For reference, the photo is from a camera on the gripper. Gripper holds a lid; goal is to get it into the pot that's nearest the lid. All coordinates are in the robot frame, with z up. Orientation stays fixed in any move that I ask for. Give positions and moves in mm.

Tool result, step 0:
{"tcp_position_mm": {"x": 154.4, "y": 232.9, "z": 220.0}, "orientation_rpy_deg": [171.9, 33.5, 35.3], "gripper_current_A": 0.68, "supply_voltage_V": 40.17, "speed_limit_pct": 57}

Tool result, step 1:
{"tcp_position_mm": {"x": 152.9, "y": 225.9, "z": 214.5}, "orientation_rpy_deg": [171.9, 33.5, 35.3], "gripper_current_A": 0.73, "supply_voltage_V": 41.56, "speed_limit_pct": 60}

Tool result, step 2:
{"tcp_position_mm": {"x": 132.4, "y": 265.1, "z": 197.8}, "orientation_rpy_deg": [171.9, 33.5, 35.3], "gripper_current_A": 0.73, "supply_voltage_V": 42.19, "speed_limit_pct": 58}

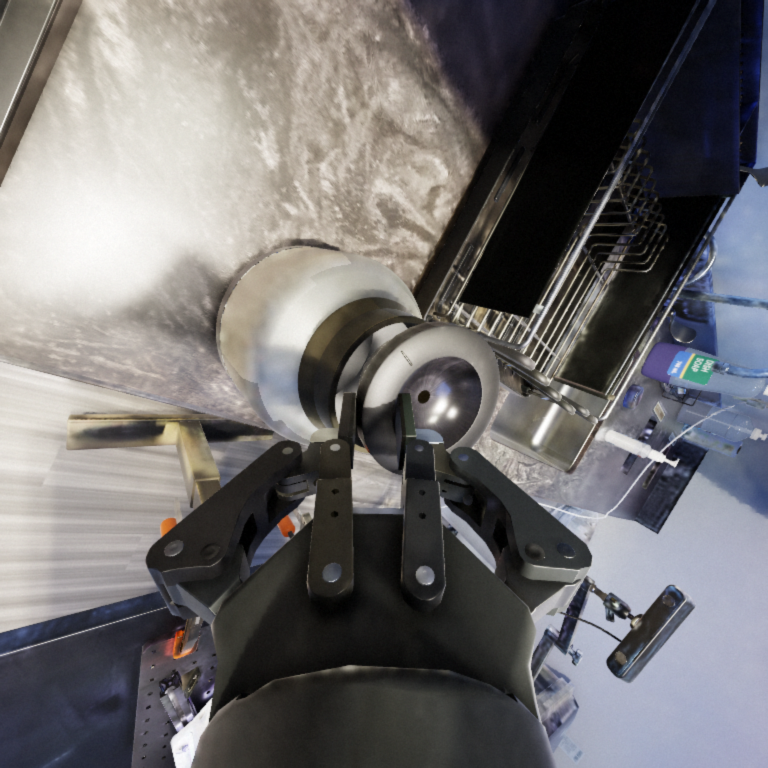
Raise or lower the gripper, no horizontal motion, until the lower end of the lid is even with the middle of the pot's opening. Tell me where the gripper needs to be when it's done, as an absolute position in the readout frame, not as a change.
{"x": 132.4, "y": 265.1, "z": 190.1}
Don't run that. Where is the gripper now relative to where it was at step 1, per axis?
{"x": -20.5, "y": 39.2, "z": -16.7}
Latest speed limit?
58%
